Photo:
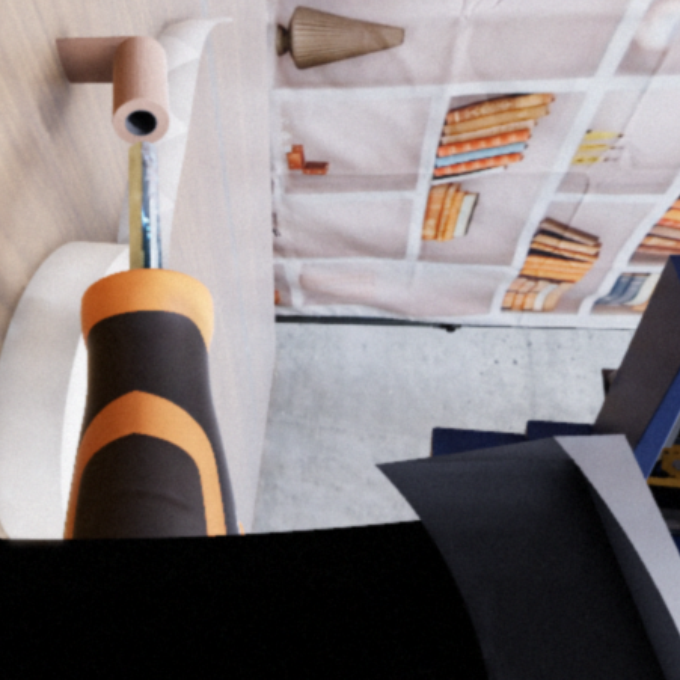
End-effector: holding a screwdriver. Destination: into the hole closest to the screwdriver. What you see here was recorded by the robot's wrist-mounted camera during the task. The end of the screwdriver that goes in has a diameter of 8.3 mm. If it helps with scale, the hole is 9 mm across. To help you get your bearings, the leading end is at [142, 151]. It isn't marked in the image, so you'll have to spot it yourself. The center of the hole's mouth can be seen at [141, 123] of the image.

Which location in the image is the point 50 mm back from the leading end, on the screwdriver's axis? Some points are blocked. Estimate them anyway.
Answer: [146, 303]
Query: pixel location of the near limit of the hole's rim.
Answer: [140, 110]
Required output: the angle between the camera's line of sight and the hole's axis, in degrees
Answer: 39°
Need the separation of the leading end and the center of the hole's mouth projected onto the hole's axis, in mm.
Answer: 11.5 mm
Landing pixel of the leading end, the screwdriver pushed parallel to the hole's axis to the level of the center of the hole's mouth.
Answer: [142, 124]
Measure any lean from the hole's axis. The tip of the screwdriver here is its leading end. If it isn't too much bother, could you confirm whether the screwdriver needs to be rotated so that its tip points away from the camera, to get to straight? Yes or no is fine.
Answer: Yes
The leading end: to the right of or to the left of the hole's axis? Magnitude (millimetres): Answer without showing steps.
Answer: Right, 0.3 mm
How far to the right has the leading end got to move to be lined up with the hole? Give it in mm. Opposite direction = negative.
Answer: -0.3
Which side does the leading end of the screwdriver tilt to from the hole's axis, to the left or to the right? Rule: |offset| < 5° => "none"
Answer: none
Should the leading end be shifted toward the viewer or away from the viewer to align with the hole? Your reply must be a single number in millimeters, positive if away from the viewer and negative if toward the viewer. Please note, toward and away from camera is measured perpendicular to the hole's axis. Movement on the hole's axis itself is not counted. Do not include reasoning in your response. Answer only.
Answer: -0.6
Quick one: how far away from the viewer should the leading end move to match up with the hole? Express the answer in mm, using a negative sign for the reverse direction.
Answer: -0.6
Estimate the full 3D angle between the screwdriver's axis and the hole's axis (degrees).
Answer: 4°
